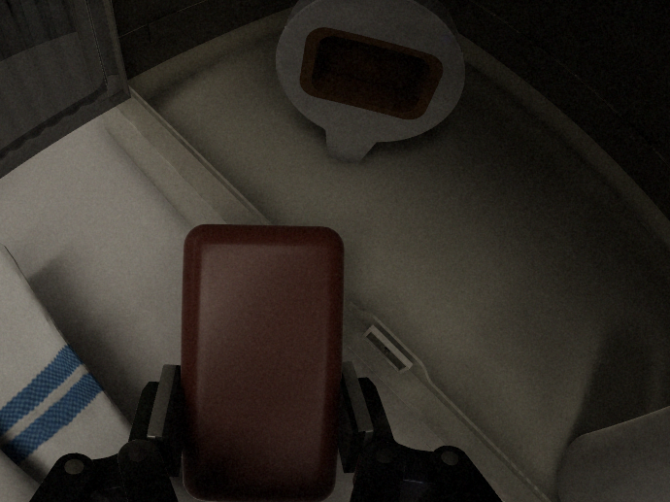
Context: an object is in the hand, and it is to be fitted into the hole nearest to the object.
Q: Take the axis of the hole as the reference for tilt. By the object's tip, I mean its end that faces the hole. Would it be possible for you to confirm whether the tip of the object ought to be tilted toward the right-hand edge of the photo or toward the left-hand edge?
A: It ought to be tilted toward the right-hand edge.

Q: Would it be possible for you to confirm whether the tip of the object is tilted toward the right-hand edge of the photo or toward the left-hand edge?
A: It is tilted toward the left-hand edge.

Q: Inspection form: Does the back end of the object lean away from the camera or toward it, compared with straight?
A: The back end leans 23° away from the camera.

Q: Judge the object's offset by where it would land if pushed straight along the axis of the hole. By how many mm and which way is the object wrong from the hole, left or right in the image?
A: 30.2 mm left

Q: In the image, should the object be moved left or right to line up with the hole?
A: Right

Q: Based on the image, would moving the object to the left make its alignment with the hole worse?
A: Yes
